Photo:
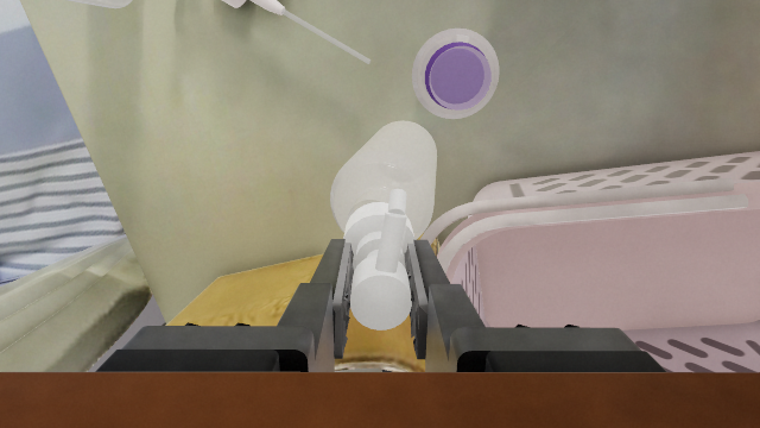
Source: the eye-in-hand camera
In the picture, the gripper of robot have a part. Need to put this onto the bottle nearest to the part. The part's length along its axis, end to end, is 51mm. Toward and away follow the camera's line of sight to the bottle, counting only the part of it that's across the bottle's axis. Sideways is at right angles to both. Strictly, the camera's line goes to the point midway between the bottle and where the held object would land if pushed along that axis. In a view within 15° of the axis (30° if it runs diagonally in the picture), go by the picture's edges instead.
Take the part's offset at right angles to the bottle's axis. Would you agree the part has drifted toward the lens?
No

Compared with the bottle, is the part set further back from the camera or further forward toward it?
Further back

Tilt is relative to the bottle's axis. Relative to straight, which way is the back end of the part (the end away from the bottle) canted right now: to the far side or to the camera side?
Camera side

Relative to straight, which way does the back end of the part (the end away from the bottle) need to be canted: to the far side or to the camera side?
Far side

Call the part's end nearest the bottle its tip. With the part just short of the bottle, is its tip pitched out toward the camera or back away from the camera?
Back away from the camera

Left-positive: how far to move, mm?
4.0 mm

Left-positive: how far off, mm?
-4.0 mm

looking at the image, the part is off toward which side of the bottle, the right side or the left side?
the right side

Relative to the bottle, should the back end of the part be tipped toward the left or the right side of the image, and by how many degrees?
Toward the left side, 7 degrees
